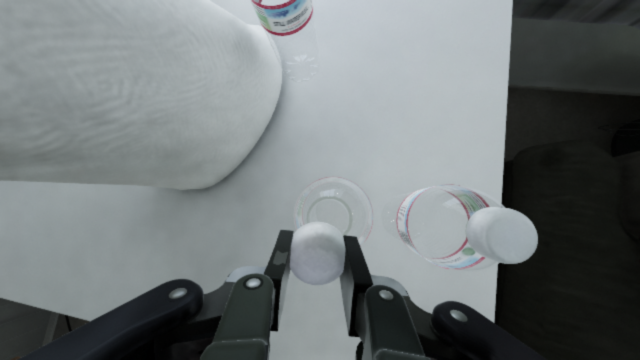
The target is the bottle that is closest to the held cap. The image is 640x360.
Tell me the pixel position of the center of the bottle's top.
[328, 219]
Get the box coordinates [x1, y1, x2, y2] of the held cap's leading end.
[289, 221, 345, 272]
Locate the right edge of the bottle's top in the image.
[348, 219]
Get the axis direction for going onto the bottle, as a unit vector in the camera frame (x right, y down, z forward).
[0.11, 0.12, 0.99]
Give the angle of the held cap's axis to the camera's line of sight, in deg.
28 deg
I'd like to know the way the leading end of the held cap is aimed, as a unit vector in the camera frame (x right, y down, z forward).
[-0.01, -0.19, 0.98]
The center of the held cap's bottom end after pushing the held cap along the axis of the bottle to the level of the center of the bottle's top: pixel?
[319, 244]
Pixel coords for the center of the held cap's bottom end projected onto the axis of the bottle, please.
[326, 220]
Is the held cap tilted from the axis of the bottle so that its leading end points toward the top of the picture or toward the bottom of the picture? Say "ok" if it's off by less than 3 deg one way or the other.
Up
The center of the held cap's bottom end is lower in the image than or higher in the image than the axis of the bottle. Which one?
Lower
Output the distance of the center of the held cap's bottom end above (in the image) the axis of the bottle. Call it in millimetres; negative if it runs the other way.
-13.5
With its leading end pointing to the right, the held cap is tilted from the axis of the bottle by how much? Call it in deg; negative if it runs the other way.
-6
